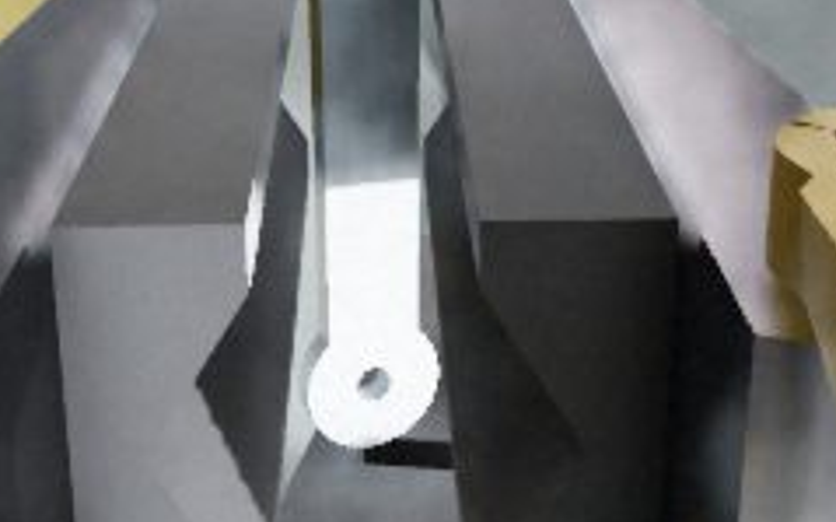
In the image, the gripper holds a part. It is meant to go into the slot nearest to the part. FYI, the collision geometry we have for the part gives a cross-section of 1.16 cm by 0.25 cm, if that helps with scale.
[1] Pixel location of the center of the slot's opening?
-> [442, 455]
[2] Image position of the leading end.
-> [369, 438]
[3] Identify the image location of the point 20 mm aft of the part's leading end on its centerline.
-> [366, 220]
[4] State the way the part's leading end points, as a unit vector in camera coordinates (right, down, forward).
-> [0.02, 0.90, 0.44]
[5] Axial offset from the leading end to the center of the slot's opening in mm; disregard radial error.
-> 0.2 mm
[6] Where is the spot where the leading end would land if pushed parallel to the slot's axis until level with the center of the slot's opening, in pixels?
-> [369, 440]
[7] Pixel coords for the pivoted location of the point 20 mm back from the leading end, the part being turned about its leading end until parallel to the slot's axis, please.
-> [367, 213]
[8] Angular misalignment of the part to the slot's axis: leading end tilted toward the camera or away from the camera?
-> Away
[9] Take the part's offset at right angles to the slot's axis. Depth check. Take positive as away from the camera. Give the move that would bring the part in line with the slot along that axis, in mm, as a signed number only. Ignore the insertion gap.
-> -2.8
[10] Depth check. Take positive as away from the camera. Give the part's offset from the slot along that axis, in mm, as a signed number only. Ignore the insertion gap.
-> +2.8
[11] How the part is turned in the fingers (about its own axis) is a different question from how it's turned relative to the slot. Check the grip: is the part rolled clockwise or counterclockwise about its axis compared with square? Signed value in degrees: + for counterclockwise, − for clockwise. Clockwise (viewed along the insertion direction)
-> 22
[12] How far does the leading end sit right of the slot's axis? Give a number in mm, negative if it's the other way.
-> -6.2
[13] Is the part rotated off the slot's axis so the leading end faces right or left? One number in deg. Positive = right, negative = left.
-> 0
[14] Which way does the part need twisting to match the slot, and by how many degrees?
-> Clockwise, 33°
